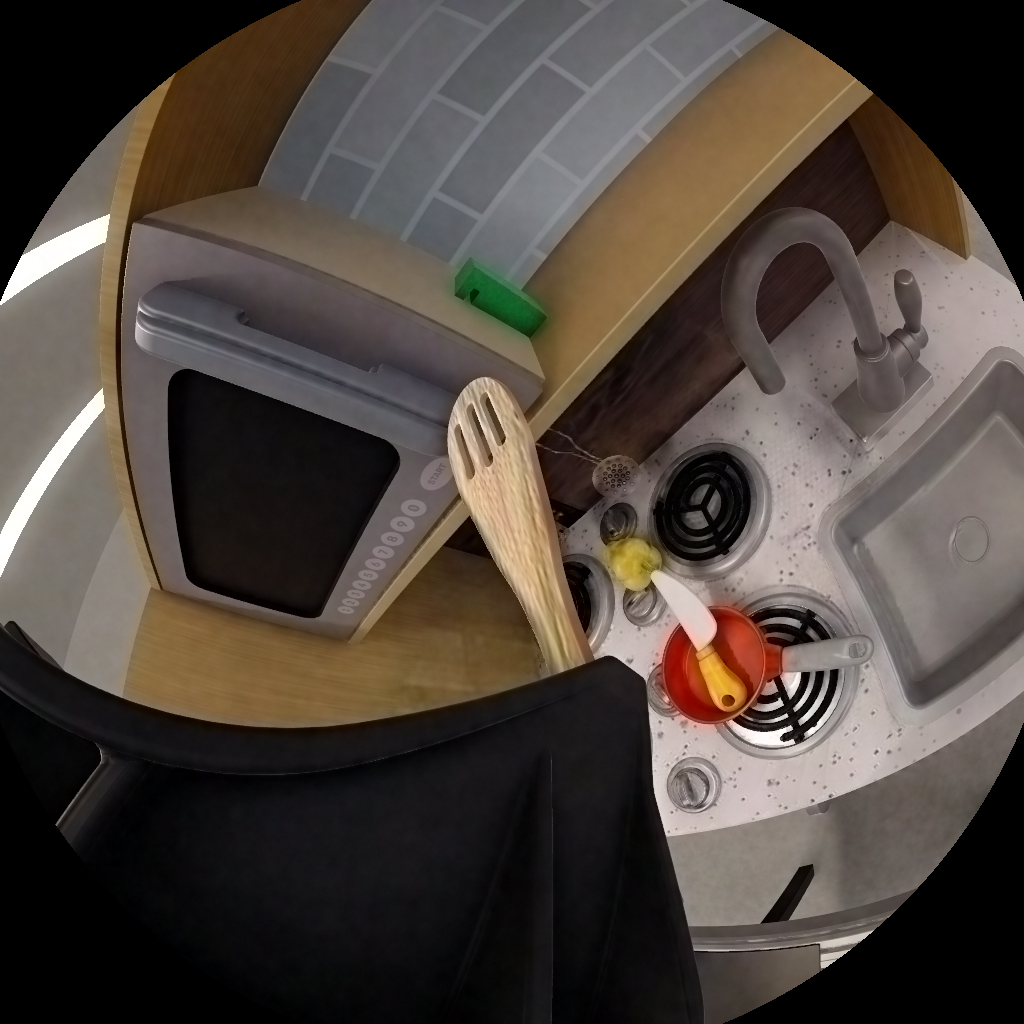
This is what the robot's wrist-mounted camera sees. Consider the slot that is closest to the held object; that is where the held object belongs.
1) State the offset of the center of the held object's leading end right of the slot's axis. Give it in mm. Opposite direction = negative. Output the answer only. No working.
-1.8

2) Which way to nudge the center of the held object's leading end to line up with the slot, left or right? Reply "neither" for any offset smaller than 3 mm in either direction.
neither

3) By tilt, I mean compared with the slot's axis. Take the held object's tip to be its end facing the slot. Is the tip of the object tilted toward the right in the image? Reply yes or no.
no

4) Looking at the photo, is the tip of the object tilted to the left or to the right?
To the left.

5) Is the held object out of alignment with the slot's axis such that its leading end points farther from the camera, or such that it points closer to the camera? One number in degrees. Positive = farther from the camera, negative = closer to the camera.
-8

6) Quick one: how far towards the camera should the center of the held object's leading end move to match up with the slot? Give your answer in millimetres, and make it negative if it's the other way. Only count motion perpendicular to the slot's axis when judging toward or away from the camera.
4.7
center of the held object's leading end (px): (465, 391)
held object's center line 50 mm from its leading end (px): (506, 501)
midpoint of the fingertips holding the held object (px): (601, 678)
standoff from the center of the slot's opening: 78.2 mm
